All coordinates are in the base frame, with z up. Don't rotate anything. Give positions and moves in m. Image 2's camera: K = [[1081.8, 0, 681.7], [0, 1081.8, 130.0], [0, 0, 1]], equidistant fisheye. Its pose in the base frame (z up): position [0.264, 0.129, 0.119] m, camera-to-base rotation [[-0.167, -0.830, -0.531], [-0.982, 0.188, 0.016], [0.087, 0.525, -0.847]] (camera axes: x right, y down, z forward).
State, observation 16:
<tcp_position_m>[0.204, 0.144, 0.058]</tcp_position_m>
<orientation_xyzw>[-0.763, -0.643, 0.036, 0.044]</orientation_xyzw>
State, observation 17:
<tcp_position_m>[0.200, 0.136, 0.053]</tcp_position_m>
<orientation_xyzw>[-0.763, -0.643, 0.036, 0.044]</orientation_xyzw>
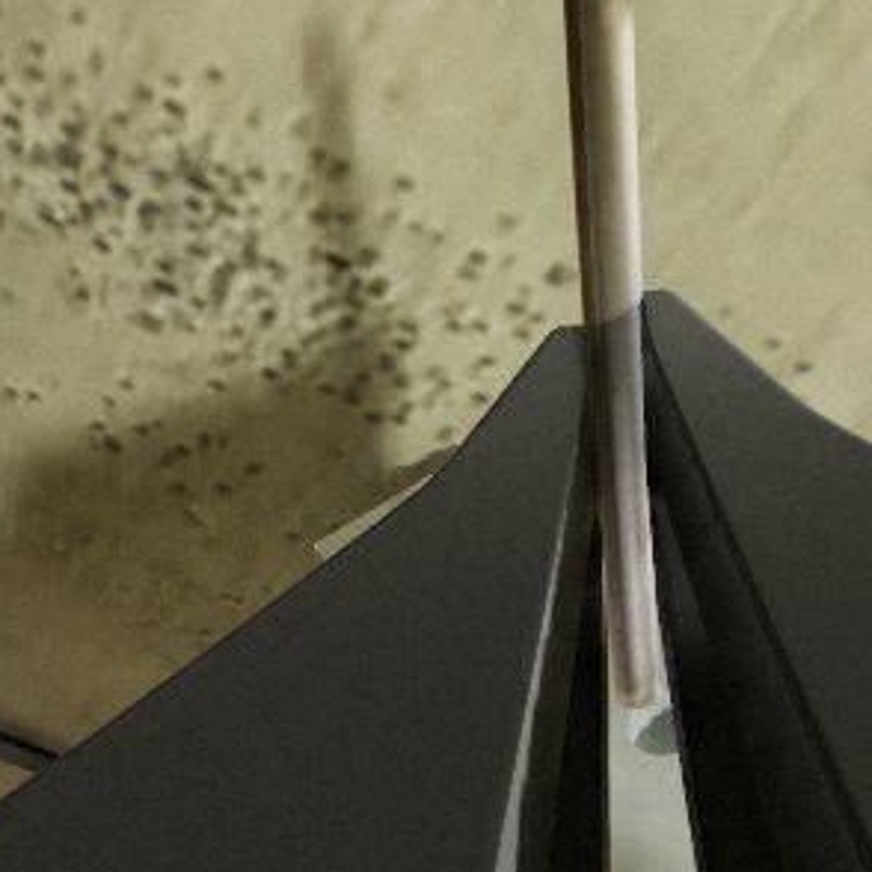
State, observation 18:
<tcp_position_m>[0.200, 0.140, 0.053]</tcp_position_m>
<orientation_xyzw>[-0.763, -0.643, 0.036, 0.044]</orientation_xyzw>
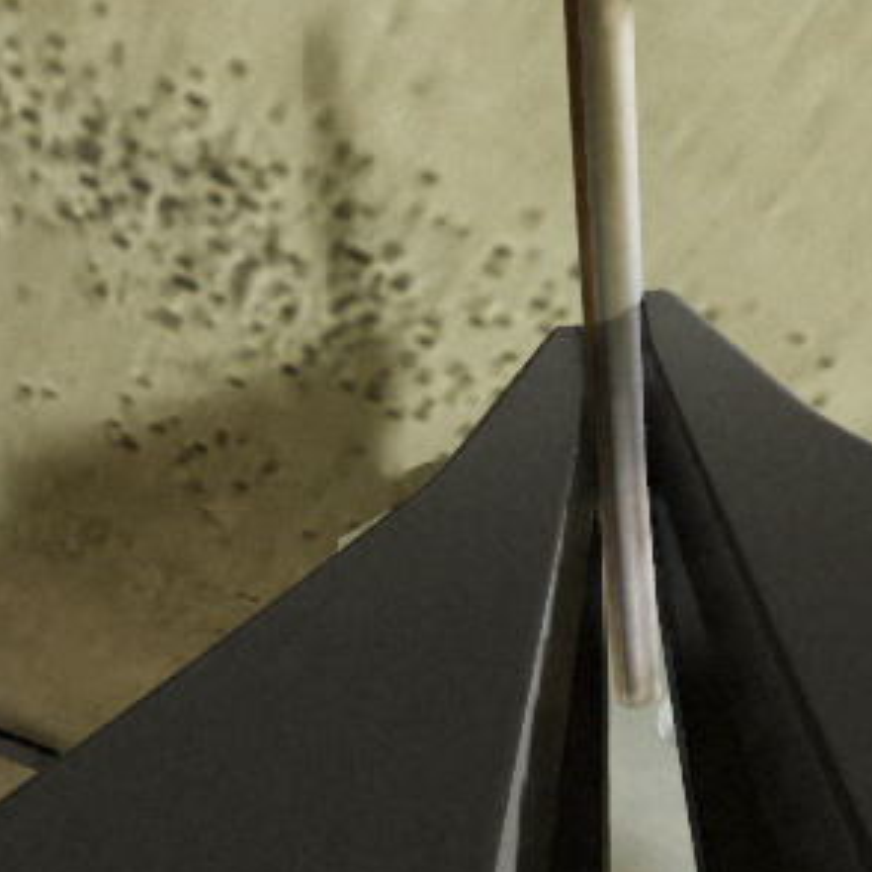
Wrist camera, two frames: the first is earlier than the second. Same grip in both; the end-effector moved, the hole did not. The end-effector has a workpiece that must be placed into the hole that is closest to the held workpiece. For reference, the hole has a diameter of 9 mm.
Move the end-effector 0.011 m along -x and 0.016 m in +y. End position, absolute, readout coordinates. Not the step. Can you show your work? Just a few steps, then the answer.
Now at [0.200, 0.140, 0.053]
Move by [-0.011, 0.016, 0.000]
x: 0.200 - 0.011 = 0.189
y: 0.140 + 0.016 = 0.156
z: 0.053 + 0.000 = 0.053
Answer: [0.189, 0.156, 0.053]
